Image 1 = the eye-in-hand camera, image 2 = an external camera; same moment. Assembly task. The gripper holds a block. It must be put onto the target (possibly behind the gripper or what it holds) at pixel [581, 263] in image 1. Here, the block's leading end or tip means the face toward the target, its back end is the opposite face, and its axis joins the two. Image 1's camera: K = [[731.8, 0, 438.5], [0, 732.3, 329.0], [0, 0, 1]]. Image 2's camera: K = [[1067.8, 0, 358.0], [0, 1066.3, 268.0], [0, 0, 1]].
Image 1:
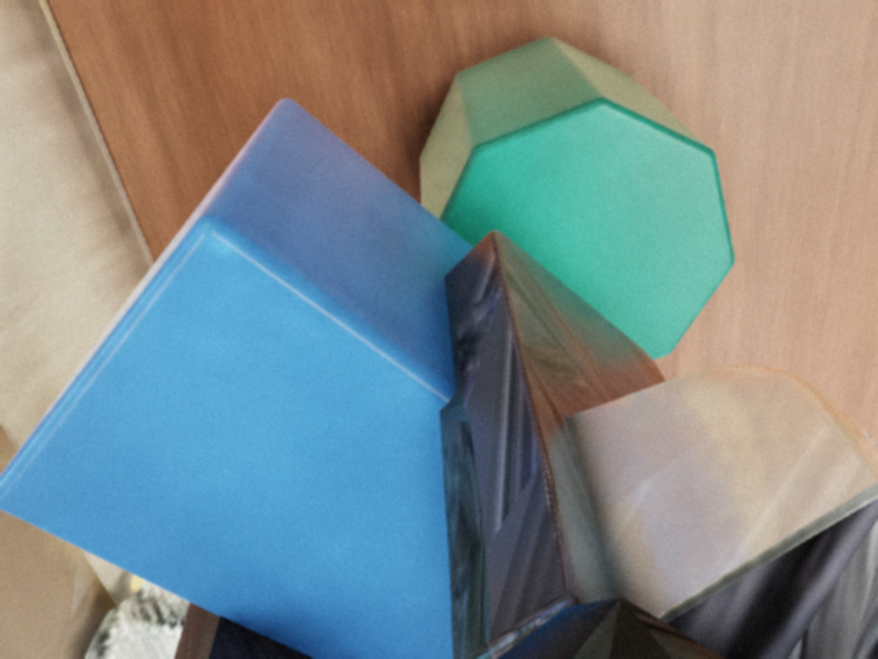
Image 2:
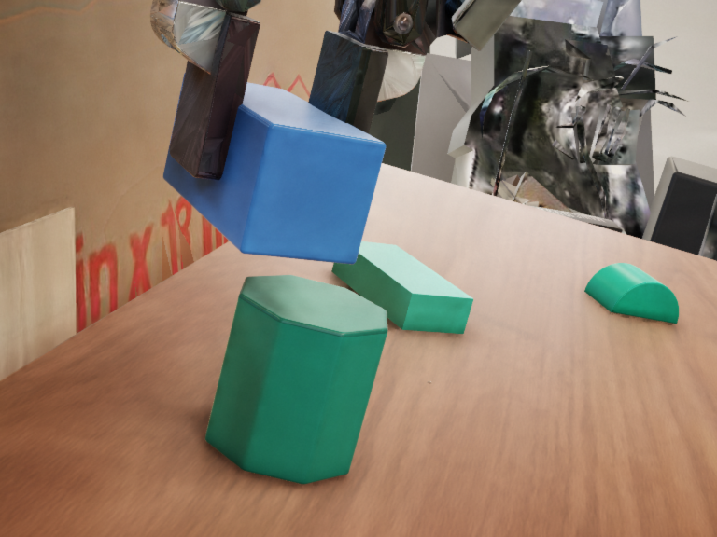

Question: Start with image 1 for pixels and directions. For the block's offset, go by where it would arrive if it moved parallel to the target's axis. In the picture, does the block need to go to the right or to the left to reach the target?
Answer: It needs to go to the right.

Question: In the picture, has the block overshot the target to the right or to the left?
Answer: It has overshot to the left.
